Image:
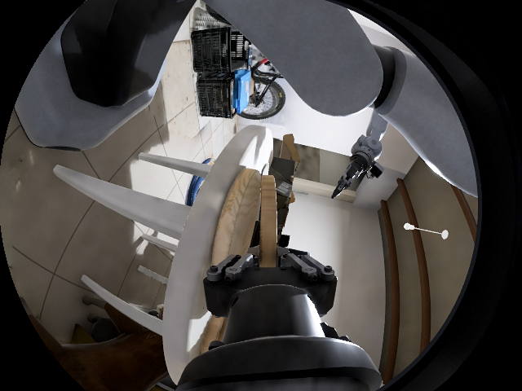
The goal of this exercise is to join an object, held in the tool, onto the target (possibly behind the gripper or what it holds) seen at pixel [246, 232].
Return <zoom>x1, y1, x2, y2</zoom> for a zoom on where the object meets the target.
<zoom>190, 110, 400, 320</zoom>
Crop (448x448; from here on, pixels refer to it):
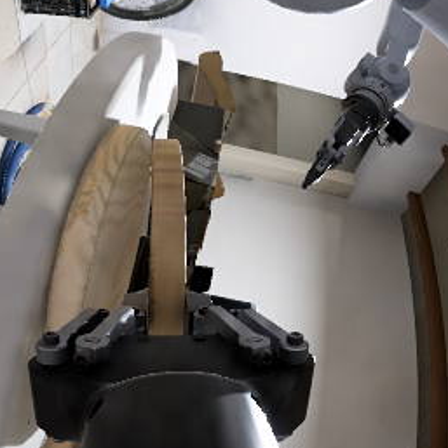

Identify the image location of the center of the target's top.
(120, 261)

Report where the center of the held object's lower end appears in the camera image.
(150, 269)

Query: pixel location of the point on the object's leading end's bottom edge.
(147, 393)

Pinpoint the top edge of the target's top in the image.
(151, 137)

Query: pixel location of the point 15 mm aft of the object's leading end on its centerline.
(169, 270)

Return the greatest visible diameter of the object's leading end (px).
261 px

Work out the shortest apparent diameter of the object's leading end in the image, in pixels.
4 px

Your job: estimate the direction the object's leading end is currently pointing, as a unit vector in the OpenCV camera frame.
[-1.00, -0.02, 0.01]

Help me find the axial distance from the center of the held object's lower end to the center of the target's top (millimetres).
22.8 mm

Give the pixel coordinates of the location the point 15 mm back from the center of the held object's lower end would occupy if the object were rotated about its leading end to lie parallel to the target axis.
(168, 274)

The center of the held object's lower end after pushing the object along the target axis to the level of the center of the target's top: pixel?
(122, 263)

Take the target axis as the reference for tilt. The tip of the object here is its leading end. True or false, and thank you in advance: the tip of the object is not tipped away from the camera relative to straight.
True

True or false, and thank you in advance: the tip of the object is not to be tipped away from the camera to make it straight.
False
